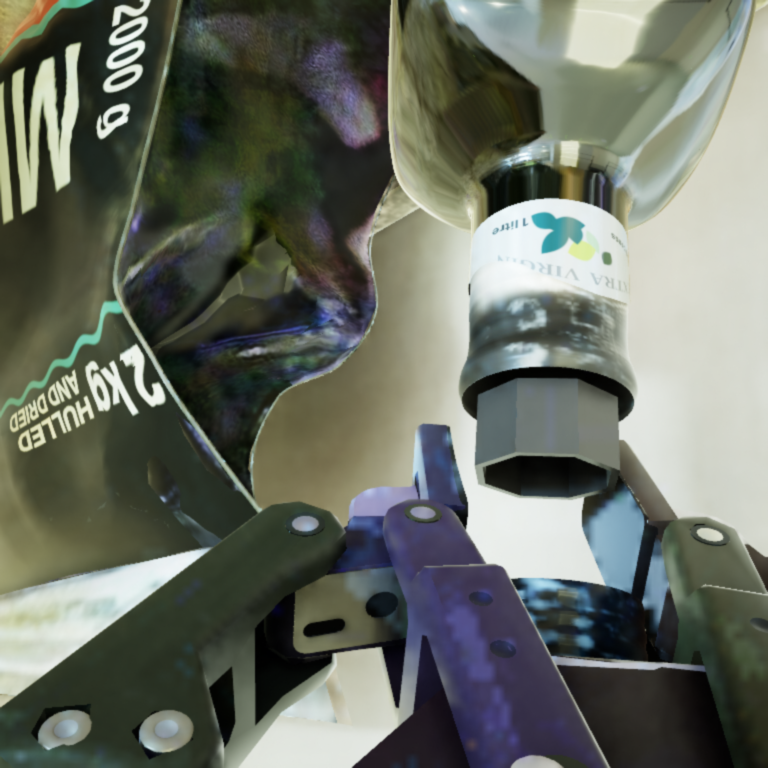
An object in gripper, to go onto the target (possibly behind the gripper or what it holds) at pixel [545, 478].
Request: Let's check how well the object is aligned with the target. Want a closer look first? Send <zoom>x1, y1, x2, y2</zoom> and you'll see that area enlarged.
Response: <zoom>420, 410, 700, 690</zoom>
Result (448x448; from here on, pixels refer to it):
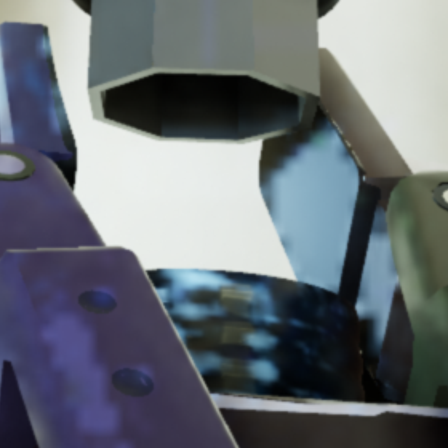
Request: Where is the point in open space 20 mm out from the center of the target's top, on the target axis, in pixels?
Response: [198, 286]
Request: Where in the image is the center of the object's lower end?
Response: [200, 310]
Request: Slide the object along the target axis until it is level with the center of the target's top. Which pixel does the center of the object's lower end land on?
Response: [201, 111]
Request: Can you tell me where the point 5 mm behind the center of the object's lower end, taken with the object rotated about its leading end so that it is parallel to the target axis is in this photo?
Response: [199, 358]
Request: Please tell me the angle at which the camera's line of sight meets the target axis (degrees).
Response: 71
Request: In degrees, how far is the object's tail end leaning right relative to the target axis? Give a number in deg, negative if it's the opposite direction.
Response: 1
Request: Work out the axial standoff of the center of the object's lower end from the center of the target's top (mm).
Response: 22.3
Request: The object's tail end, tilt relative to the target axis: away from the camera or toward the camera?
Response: Toward
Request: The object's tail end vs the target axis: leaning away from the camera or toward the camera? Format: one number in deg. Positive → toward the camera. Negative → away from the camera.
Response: 3
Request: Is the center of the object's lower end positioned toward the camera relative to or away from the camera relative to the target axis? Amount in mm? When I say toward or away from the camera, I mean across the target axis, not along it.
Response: 0.9 mm away
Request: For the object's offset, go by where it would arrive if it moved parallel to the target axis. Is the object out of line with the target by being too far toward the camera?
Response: No
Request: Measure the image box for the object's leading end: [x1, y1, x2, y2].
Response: [48, 267, 359, 345]
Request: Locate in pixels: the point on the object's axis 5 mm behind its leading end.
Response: [200, 358]
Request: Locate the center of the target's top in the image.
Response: [200, 108]
